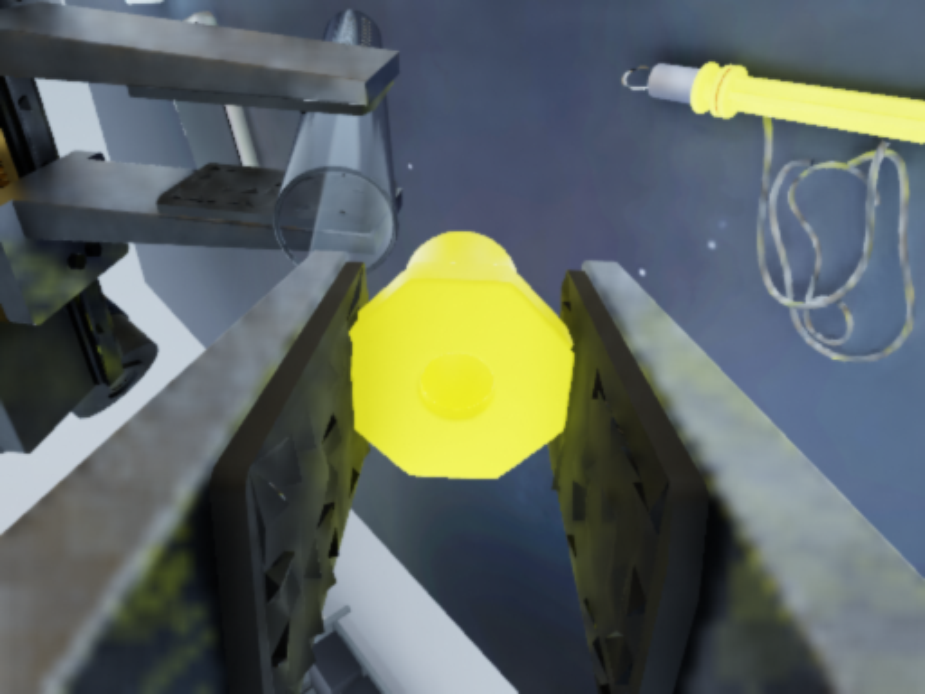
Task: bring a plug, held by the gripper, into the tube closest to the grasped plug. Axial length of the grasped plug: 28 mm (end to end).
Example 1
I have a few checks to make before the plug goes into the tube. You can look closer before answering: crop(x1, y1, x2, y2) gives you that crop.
crop(120, 40, 600, 520)
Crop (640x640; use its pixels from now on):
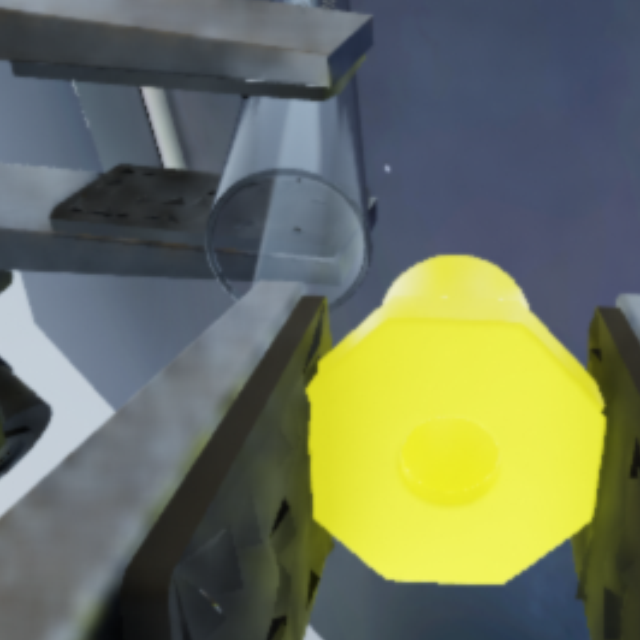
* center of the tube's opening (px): [289, 249]
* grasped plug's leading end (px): [455, 327]
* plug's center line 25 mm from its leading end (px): [450, 441]
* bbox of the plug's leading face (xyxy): [379, 253, 531, 395]
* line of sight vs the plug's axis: 21.3°
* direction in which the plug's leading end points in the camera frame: [0.01, -0.45, 0.89]
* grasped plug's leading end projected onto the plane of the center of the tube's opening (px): [440, 265]
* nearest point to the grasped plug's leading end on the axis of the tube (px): [284, 310]
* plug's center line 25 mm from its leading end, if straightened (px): [490, 479]
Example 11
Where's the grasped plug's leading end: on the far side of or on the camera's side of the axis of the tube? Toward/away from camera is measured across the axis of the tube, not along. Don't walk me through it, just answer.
far side
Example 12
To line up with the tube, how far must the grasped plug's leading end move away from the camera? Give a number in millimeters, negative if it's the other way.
-3.3
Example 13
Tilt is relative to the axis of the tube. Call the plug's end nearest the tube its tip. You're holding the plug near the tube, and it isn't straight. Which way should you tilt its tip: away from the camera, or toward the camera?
toward
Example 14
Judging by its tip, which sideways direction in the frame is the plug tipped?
Right
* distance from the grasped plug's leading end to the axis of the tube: 17.7 mm
